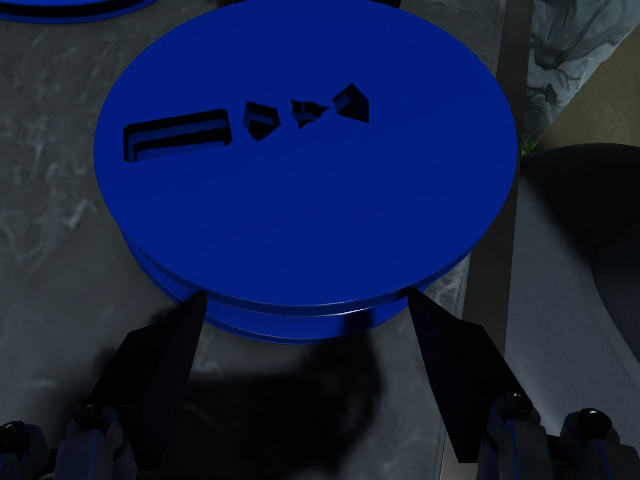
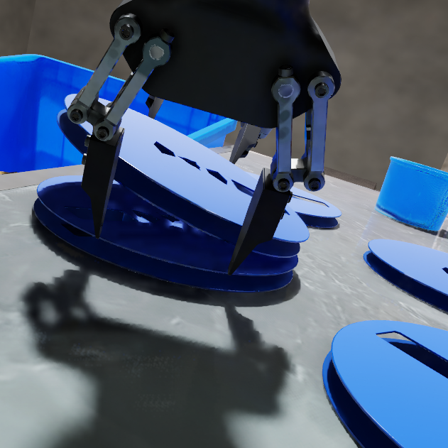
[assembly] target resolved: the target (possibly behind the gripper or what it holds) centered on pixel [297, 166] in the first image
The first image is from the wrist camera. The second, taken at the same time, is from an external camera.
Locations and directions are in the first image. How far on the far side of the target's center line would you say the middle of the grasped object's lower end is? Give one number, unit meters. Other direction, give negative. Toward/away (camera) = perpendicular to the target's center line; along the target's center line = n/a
-0.001

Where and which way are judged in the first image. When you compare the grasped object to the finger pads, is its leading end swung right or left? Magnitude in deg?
0 degrees

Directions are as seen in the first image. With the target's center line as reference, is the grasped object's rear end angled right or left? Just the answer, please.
Left

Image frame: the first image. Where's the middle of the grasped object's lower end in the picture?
(307, 130)

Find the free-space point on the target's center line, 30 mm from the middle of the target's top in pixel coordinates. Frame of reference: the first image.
(310, 127)

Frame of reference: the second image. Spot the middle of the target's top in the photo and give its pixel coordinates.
(170, 217)

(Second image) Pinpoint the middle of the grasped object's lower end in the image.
(182, 178)

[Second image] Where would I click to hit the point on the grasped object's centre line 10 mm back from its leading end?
(190, 165)

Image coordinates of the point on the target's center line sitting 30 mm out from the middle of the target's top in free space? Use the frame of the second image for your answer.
(182, 174)

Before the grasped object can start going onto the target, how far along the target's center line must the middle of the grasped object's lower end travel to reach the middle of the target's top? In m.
0.028 m

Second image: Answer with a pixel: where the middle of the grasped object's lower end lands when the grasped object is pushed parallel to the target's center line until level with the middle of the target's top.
(171, 217)

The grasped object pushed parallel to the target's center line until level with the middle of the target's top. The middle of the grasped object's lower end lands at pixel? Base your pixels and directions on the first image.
(296, 166)

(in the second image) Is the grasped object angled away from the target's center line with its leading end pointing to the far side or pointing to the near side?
Far side

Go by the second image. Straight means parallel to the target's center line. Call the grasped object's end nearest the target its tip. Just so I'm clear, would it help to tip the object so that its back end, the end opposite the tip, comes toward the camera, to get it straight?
No
